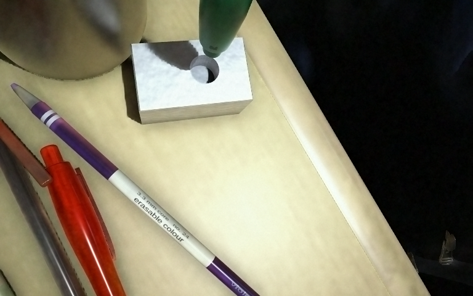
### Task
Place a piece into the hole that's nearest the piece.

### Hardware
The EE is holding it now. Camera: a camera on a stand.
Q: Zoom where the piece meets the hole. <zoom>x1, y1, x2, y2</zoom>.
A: <zoom>160, 0, 280, 120</zoom>
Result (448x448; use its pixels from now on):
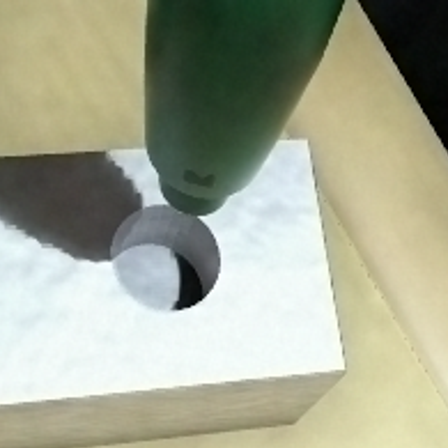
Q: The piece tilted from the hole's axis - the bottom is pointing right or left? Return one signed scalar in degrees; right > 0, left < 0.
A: 3
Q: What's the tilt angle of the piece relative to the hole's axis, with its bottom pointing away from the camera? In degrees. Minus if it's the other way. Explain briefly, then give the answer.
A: Bottom at (193, 187)
20 mm back along its center line: (221, 82)
If it were straight, that would be at (229, 92)
The difference has a component of 5.5 px away from the camera
At about 11.15 px/mm, that's 5.5 / 11.15 = 0.5 mm
Its top leans asin(0.5 / 20) = 1° that way, so its bottom points towards the camera
Answer: -1
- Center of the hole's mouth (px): (166, 257)
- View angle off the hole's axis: 21°
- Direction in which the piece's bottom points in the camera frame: [-0.18, 0.16, 0.97]
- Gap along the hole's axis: 21.1 mm
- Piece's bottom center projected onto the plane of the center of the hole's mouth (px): (165, 260)
